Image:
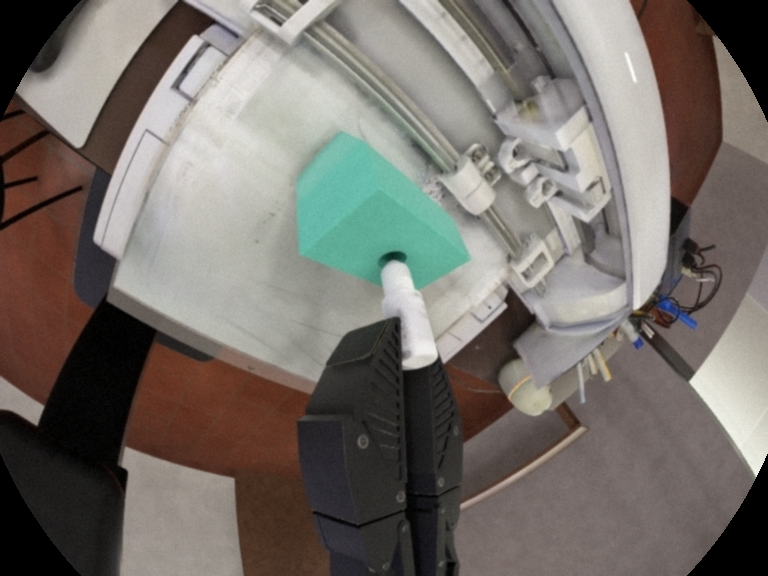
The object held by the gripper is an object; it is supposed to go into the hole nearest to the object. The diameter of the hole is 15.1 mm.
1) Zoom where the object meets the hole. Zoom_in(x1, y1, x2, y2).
zoom_in(330, 230, 460, 360)
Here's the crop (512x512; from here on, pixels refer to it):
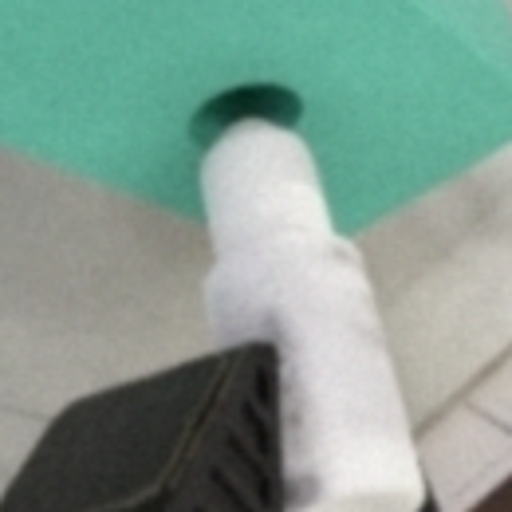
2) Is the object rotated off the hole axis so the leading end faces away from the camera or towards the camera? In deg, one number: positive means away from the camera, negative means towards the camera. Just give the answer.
6
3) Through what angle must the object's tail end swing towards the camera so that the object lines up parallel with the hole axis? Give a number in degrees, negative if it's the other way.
-6
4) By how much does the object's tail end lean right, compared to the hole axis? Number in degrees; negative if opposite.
-2
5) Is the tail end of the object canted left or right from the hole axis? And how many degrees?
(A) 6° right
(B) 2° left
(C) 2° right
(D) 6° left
B
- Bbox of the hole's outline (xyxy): [187, 83, 303, 153]
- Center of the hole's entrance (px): x=245, y=120
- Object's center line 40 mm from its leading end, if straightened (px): x=331, y=429
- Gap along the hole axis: 1.9 mm
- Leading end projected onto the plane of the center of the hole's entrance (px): x=243, y=121
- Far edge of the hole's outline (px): x=254, y=149
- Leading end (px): x=247, y=133
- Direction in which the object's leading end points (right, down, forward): [-0.17, -0.81, 0.55]
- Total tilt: 6°
